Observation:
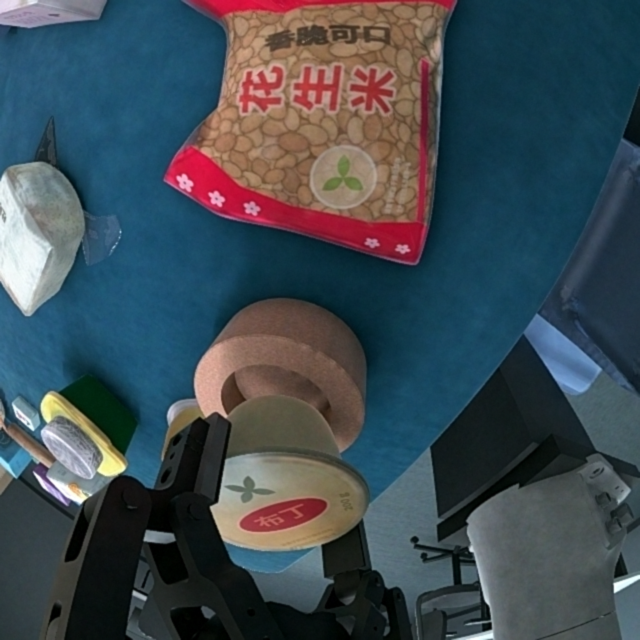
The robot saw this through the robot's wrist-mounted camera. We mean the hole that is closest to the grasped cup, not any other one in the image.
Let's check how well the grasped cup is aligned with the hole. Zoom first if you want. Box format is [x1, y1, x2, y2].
[160, 280, 430, 550]
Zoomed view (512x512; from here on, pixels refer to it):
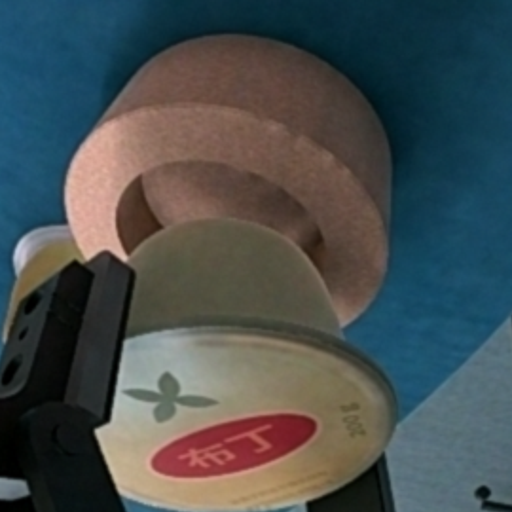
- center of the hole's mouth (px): (217, 248)
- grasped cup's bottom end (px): (219, 290)
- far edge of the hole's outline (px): (197, 309)
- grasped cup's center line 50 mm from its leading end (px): (222, 442)
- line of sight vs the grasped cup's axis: 43°
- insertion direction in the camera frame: [0.14, -0.47, 0.87]
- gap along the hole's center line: 13 mm
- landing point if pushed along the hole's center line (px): (229, 257)
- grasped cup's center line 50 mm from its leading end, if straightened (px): (168, 447)
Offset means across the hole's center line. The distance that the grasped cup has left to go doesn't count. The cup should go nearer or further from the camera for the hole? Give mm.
Nearer, 2 mm.
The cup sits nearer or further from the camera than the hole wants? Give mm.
Further, 2 mm.
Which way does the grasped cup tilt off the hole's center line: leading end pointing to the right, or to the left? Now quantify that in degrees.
left, 12°
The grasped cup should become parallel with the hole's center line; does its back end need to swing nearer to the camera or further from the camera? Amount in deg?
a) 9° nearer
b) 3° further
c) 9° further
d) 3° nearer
c
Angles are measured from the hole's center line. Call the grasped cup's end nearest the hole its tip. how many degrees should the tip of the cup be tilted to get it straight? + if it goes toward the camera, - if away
+9°
